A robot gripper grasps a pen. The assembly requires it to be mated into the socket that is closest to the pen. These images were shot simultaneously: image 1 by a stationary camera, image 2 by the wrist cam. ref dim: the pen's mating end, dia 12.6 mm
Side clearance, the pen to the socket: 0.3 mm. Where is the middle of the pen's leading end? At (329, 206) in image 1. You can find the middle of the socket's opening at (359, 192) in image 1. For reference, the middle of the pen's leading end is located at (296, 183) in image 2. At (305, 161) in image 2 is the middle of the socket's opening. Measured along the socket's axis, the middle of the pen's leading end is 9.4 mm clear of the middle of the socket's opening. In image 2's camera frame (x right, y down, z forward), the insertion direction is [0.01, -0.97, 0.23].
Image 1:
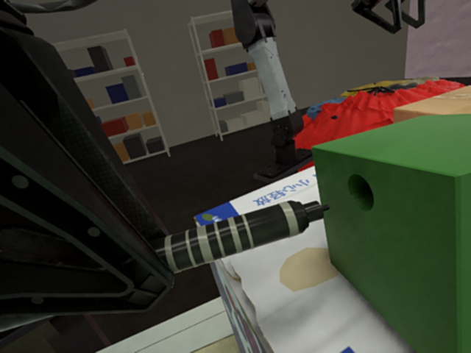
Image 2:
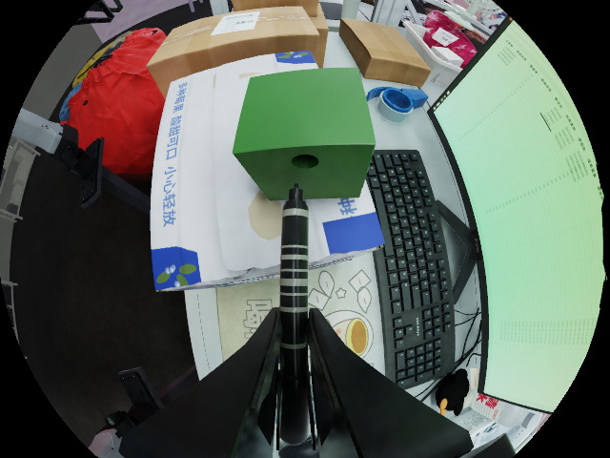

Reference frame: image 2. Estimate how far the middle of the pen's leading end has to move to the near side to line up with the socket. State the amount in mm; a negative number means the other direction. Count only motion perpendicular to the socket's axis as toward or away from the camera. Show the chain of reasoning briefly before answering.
Image 2: leading end at (296, 183), socket at (305, 161)
Image 1: leading end at (329, 206), socket at (359, 192)
Let g be the gap along the axis, d the offset away from image 2's camera, and s the offset to the right in image 2
s ≈ -4.1 mm
In image 2 it looks 10.5 mm out along the axis: 0.85 g + 0.52 d + 0.01 s = 10.5
In image 1 it looks 1.6 mm across the axis (down is positive): 0.82 d + 0.58 s = 1.6
Solving: g = 9.4 mm, d = 4.9 mm
Final answer: 4.9

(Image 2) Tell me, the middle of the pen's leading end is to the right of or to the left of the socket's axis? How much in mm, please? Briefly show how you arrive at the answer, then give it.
Leading end at (296, 183), socket at (305, 161)
Gap along the axis ≈ 9.4 mm
Pushed straight in, it lands at (296, 166)
Its miss has a component of 8.2 px left
Scale that way ≈ 2.03 px/mm
Offset = 8.2 / 2.03 = 4.0 mm
Final answer: 4.0 mm left
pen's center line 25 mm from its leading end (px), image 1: (264, 226)
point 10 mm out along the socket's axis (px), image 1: (333, 200)
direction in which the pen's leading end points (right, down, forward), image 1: [0.96, -0.27, 0.09]
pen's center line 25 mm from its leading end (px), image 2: (295, 233)
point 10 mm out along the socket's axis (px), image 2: (304, 180)
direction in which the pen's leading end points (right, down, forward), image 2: [0.01, -0.97, 0.23]
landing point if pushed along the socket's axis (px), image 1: (352, 199)
